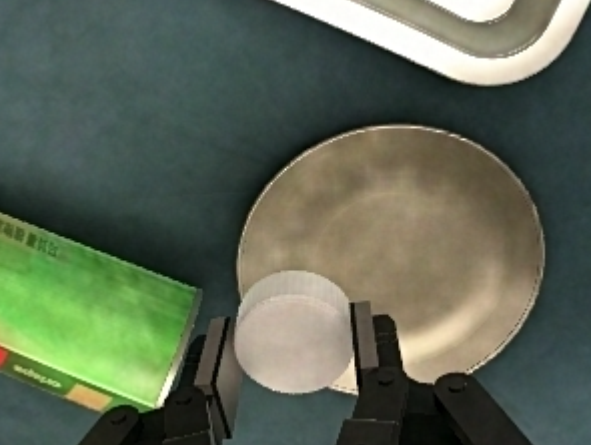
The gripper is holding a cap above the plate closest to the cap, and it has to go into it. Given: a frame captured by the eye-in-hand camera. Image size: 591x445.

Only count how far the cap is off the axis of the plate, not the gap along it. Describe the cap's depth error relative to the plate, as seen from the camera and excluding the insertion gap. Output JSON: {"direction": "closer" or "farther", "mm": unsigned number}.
{"direction": "closer", "mm": 17.1}
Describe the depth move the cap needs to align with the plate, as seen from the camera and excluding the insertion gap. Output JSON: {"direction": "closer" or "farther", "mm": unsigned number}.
{"direction": "farther", "mm": 17.1}
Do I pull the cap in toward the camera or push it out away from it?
Push it out away from the camera, 17.1 mm.
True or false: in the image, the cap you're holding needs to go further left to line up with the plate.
False
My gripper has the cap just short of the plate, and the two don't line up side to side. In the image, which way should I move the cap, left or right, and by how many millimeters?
Right, 38.2 mm
